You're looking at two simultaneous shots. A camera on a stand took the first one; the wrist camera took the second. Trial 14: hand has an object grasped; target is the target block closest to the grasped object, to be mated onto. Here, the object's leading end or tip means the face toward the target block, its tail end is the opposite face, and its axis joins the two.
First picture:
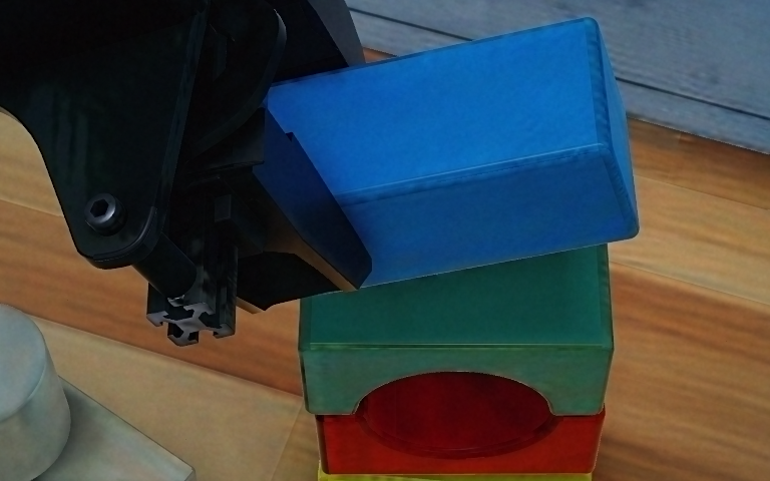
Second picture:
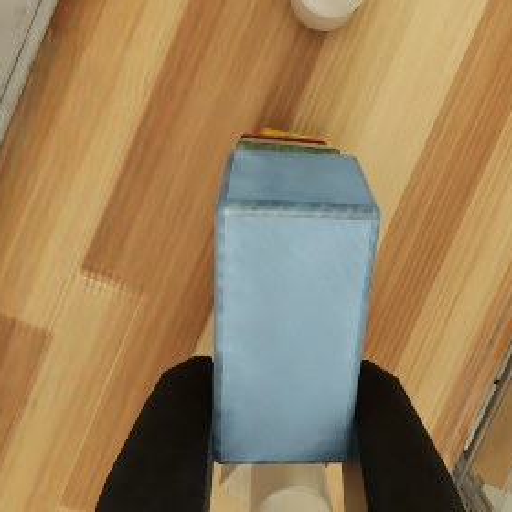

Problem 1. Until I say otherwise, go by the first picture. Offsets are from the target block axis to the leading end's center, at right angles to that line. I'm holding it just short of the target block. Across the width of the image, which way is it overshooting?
To the right.

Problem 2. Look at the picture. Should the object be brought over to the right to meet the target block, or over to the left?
left

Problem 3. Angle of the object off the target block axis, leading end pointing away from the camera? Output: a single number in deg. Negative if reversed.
1

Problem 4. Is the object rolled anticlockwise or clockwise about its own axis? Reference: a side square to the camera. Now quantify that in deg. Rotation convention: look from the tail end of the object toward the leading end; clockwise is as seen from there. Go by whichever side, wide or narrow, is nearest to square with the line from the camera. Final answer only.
18° clockwise

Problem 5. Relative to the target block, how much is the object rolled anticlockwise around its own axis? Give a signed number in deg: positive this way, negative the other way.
2

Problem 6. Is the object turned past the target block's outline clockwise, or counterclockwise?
counterclockwise
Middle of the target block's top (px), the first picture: [455, 281]
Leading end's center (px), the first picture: [469, 204]
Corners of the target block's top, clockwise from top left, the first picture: [303, 215], [605, 216], [615, 349], [297, 348]
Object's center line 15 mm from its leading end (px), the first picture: [447, 158]
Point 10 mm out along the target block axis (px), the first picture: [456, 253]
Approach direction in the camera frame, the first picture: [0.01, 0.54, 0.84]
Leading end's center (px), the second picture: [285, 269]
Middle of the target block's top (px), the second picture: [281, 251]
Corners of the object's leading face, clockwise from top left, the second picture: [226, 146], [358, 153], [334, 370], [223, 369]
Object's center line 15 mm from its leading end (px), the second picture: [287, 307]
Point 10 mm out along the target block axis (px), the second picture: [282, 260]
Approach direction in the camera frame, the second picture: [-0.10, -0.11, 0.99]
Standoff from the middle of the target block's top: 27 mm
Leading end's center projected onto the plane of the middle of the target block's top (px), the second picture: [281, 244]
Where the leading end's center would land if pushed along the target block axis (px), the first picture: [465, 281]

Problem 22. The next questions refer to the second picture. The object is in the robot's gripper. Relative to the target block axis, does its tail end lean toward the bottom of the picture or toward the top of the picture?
Down

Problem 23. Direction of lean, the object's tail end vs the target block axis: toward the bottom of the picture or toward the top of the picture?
Down
